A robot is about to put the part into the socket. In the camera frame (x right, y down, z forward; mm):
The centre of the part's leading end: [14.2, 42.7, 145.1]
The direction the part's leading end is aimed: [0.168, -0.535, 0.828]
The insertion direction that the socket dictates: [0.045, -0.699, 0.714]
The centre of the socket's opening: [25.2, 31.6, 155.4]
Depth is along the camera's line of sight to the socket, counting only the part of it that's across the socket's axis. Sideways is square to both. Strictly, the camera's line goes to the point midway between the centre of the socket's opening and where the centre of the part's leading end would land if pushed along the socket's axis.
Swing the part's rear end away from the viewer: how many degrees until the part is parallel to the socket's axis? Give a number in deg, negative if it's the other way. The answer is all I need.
+12
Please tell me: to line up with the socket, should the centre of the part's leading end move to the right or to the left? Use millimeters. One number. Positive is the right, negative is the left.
+10
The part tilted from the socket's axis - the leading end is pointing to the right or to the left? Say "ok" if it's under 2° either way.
right
